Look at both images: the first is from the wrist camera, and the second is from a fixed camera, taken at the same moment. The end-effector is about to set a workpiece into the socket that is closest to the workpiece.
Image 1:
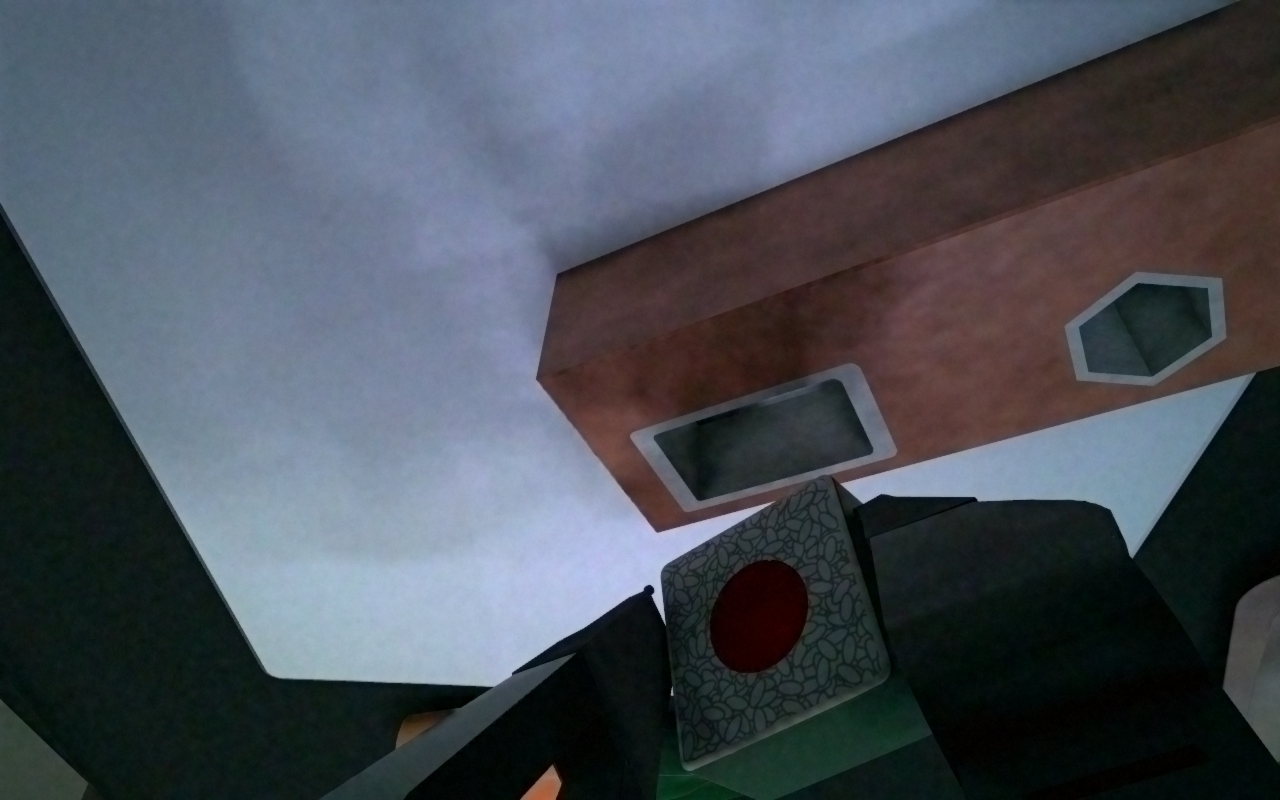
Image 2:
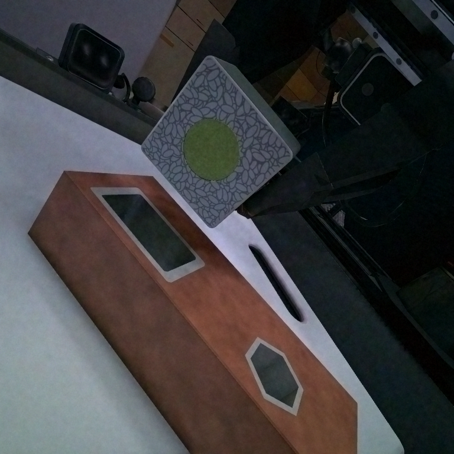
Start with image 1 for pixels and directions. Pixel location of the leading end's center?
[770, 542]
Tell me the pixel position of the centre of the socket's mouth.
[763, 444]
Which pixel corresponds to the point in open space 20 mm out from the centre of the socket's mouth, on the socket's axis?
[768, 524]
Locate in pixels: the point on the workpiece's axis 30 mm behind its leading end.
[812, 700]
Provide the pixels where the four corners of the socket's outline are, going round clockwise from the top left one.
[650, 435], [839, 376], [875, 453], [698, 502]
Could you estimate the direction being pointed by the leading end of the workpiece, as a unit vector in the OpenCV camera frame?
[-0.12, -0.70, 0.70]
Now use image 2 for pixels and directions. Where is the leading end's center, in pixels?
[187, 183]
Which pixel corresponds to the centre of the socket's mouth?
[151, 228]
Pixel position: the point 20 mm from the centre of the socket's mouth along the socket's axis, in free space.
[180, 191]
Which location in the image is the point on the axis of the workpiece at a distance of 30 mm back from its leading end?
[246, 124]
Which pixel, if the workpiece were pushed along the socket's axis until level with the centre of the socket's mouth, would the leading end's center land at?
[151, 228]
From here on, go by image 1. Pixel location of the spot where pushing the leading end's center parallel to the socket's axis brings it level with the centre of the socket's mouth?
[763, 444]
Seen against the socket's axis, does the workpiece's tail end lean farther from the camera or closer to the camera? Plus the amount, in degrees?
farther, 2 deg
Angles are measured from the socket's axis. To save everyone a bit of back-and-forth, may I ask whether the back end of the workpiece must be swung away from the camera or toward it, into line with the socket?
Toward
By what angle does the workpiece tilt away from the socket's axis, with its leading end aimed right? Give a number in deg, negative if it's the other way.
-9
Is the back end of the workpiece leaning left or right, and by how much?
Right, 9°
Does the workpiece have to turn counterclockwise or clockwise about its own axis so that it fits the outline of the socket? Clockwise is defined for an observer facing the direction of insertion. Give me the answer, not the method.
clockwise
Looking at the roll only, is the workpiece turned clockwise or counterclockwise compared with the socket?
counterclockwise
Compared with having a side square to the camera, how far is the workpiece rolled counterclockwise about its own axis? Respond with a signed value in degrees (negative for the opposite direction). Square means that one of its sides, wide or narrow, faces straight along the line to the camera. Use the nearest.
25
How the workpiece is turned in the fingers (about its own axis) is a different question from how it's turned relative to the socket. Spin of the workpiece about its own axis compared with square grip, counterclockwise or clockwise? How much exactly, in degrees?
counterclockwise, 11 deg
